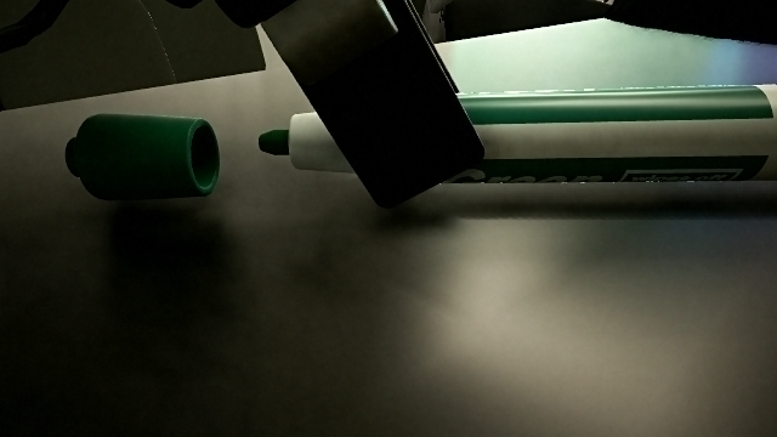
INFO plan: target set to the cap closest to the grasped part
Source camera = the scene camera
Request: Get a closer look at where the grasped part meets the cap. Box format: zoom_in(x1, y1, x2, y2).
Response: zoom_in(160, 40, 370, 250)
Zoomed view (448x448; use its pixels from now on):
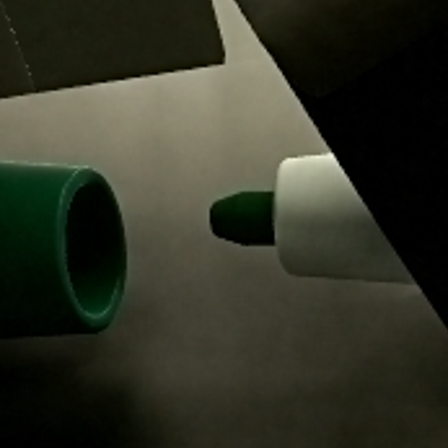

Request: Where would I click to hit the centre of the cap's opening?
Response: (95, 249)

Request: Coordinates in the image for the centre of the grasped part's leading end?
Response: (212, 219)

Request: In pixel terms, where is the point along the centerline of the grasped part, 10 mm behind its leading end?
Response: (316, 217)

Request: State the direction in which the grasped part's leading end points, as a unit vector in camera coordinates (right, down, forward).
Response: [-1.00, 0.01, 0.06]

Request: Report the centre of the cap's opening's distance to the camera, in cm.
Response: 11.5 cm

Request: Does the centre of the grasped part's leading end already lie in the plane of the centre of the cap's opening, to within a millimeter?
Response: No

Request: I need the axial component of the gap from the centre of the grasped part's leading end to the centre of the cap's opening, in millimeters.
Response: 10.9

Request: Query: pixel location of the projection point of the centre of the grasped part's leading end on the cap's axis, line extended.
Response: (208, 248)

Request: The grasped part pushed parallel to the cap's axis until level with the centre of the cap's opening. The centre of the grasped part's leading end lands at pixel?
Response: (101, 220)

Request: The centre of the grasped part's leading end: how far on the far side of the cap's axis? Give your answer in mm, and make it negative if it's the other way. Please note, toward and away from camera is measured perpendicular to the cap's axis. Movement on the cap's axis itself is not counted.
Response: 1.9

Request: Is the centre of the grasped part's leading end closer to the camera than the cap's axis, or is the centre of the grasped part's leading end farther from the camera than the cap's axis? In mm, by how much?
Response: 1.9 mm farther

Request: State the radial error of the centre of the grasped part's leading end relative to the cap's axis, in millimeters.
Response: 3.3
